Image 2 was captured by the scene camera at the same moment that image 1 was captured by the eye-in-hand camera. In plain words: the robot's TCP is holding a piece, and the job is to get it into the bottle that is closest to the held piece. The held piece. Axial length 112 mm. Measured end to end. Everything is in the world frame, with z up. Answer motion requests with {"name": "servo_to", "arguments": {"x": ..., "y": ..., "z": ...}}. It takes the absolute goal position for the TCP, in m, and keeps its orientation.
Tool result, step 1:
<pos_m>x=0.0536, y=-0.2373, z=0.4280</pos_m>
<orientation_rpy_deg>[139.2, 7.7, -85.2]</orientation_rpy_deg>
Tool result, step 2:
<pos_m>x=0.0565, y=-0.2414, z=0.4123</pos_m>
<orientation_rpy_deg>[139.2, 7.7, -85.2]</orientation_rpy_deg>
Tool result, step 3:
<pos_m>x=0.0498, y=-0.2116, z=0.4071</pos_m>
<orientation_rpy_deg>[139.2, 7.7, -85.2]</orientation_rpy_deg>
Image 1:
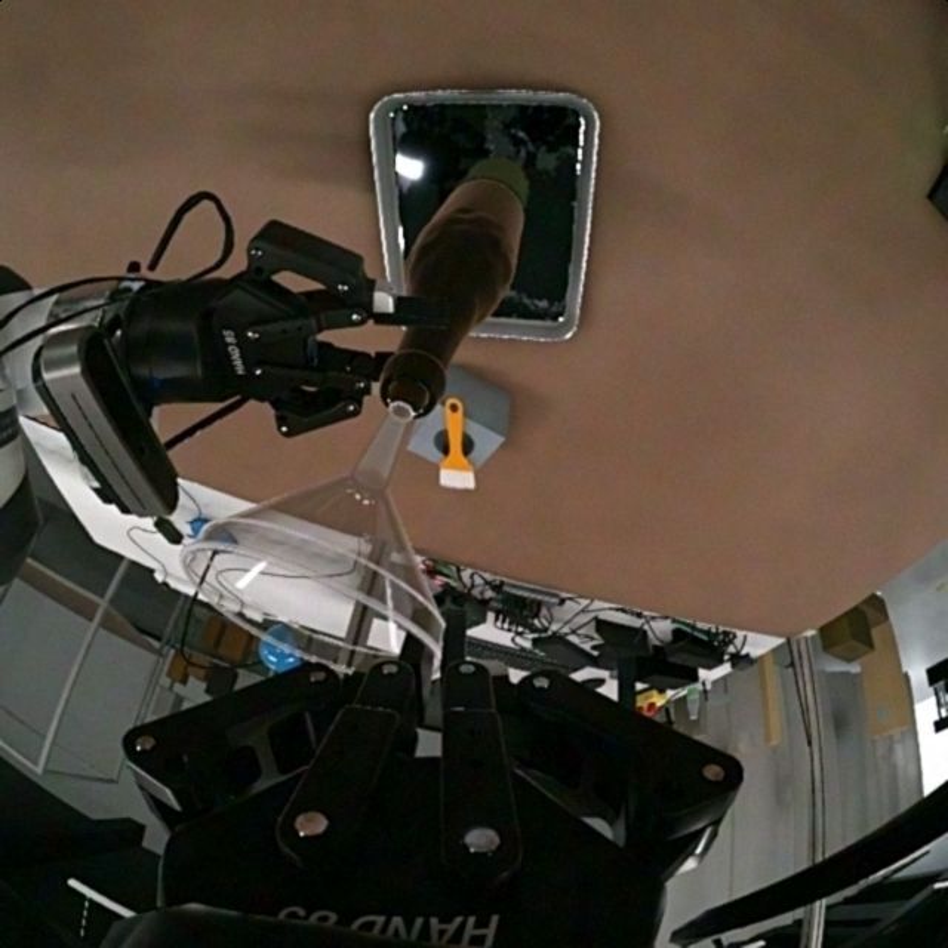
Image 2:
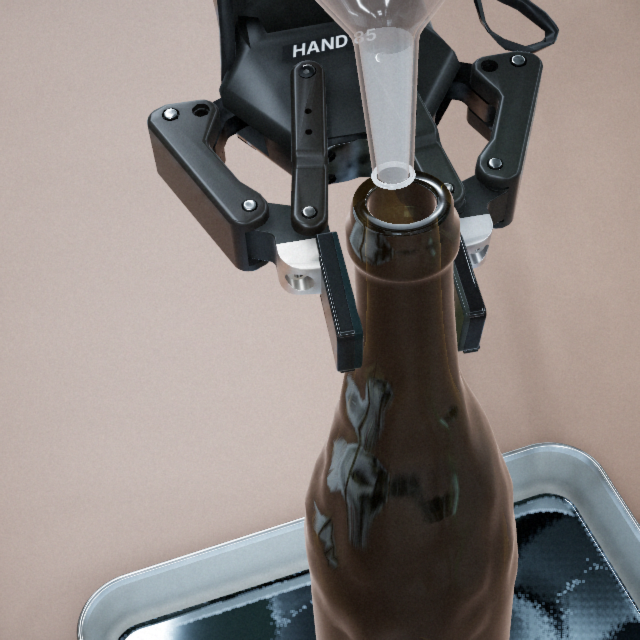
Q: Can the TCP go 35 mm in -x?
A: {"name": "servo_to", "arguments": {"x": 0.0148, "y": -0.2116, "z": 0.4071}}
